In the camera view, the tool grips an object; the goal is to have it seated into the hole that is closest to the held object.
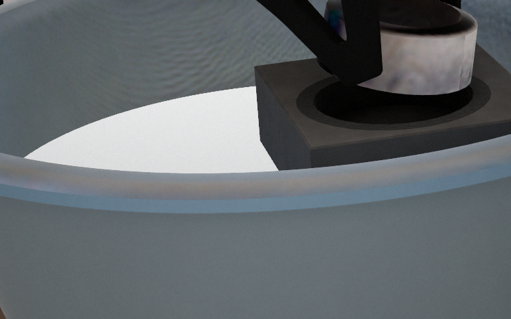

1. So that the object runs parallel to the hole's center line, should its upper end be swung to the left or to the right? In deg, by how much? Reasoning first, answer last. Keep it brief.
Leading end at (393, 67)
20 mm back along its center line: (401, 13)
If it were straight, that would be at (390, 13)
The difference has a component of 10.9 px to the right
At about 2.86 px/mm, that's 10.9 / 2.86 = 3.8 mm
Its upper end leans asin(3.8 / 20) = 11° that way, so its leading end points to the left
Answer: 11° left

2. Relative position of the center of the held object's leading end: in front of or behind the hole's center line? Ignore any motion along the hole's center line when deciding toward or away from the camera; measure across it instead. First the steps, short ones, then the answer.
Leading end at (393, 67), hole at (392, 96)
Gap along the axis ≈ 8.0 mm
Pushed straight in, it lands at (394, 88)
Its miss has a component of 7.8 px away from the viewer
Scale that way ≈ 0.92 px/mm
Offset = 7.8 / 0.92 = 8.5 mm
Answer: Behind

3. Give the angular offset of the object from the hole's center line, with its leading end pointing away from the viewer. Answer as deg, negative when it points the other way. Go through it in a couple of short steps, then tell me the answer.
Leading end at (393, 67)
20 mm back along its center line: (401, 13)
If it were straight, that would be at (390, 13)
The difference has a component of 0.1 px toward the viewer
At about 0.81 px/mm, that's 0.1 / 0.81 = 0.1 mm
Its upper end leans asin(0.1 / 20) = 0° that way
Answer: 0
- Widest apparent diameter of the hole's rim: 160 px
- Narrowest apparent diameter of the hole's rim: 52 px
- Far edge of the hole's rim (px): (391, 71)
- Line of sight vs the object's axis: 72°
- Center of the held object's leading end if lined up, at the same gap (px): (391, 75)
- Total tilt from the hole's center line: 11°
